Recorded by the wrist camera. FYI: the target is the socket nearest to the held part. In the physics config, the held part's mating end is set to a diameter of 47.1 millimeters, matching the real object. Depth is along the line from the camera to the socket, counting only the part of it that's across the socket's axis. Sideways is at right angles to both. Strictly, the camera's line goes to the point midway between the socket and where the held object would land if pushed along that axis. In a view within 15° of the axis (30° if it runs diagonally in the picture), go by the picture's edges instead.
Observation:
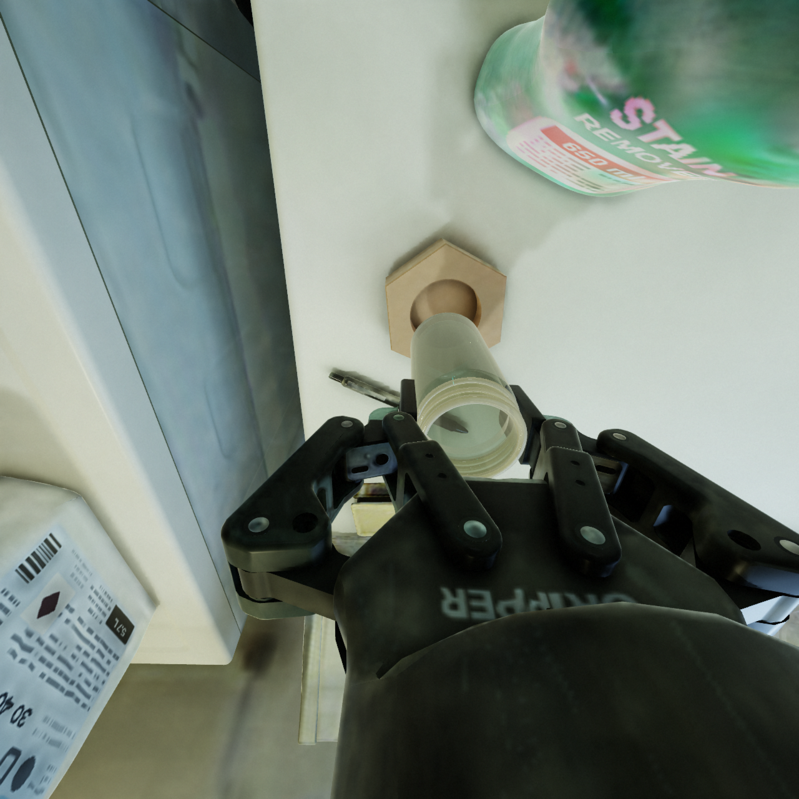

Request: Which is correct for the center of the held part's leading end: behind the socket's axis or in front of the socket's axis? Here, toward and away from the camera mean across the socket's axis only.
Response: Behind

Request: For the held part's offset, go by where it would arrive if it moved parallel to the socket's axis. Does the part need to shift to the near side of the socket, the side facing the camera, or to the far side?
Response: near

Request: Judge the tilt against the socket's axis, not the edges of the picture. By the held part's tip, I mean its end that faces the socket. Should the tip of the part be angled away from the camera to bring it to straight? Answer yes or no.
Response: no

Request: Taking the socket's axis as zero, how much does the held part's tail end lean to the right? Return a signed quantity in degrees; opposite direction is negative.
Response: -1

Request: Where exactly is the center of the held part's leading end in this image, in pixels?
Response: (445, 345)

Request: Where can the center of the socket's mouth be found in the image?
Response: (445, 315)

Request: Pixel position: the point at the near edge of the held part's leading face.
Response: (434, 314)

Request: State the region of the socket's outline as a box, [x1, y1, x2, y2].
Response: [409, 278, 481, 348]

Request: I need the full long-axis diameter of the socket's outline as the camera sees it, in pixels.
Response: 73

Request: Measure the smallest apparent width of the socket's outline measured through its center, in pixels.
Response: 67

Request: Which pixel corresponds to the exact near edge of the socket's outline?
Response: (434, 281)

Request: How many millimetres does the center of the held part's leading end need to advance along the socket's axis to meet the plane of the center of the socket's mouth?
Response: 29 mm

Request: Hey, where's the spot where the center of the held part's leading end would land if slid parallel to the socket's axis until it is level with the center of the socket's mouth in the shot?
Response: (440, 329)
